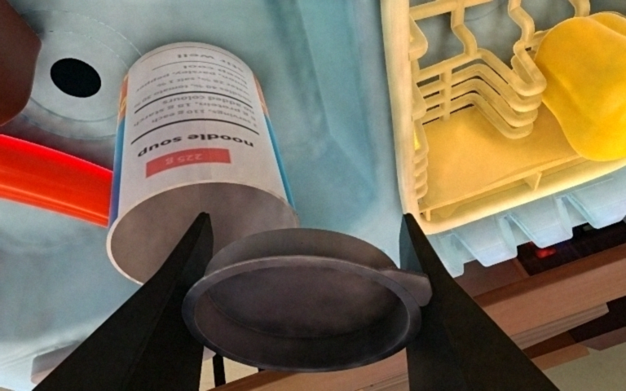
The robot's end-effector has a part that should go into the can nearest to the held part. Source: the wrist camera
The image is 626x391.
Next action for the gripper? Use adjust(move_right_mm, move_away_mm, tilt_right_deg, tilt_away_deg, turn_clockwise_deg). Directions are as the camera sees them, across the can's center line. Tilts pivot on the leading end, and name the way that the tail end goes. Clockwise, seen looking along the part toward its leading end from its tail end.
adjust(-26.2, 2.8, 15, 4, 0)

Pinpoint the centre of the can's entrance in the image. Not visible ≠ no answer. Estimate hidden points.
[209, 244]

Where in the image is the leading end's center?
[303, 290]

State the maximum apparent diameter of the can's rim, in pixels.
187 px

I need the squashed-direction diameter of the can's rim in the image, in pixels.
107 px

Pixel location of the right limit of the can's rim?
[297, 227]

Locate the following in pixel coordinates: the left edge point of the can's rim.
[115, 263]

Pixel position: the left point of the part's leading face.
[205, 289]

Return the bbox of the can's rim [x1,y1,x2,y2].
[110, 182, 296, 291]

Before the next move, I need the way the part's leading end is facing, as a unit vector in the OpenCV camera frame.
[0.02, -0.71, 0.70]

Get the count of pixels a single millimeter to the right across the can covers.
3.1

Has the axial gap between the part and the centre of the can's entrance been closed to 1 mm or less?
no

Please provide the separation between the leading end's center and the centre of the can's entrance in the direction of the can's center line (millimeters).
25 mm

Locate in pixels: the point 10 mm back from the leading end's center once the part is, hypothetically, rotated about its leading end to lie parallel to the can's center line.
[311, 321]

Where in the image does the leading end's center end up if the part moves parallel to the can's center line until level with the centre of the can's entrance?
[285, 224]
